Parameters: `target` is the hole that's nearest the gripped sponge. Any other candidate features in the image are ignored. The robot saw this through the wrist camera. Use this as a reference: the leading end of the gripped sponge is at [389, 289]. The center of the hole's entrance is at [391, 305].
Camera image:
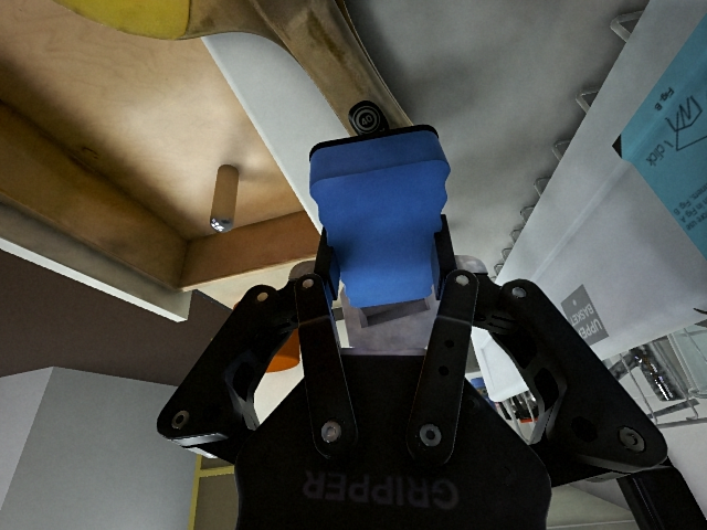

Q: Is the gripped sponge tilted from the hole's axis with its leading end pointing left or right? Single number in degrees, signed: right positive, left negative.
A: -7.9

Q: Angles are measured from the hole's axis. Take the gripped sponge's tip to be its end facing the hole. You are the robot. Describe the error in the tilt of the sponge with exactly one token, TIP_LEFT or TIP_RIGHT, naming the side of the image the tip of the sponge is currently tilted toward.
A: TIP_LEFT

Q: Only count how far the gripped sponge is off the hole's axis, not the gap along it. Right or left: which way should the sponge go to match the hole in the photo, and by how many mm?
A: Left, 2.6 mm

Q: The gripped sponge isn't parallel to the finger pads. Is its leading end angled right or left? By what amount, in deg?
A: 0.3 degrees right

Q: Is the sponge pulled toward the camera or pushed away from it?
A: pulled

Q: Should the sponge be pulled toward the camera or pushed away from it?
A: pushed

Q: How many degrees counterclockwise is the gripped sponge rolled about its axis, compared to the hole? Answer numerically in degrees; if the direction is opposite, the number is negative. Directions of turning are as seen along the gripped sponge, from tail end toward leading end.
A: -5.1

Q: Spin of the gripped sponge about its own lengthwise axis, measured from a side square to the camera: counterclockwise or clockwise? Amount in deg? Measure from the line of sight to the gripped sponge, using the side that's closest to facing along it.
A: 3.9 degrees counterclockwise

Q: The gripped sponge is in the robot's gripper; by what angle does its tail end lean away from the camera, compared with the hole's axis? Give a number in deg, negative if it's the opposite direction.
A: 2.9

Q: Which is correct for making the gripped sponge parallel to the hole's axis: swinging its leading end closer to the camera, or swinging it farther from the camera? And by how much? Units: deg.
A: 2.9 degrees farther
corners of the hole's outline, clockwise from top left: [356, 302], [421, 283], [431, 309], [361, 328]
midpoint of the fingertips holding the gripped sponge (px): [384, 228]
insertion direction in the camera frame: [0.26, 0.46, 0.85]
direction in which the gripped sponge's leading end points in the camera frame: [0.15, 0.55, 0.82]
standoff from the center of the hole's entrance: 34.8 mm
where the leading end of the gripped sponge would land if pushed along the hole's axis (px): [396, 307]
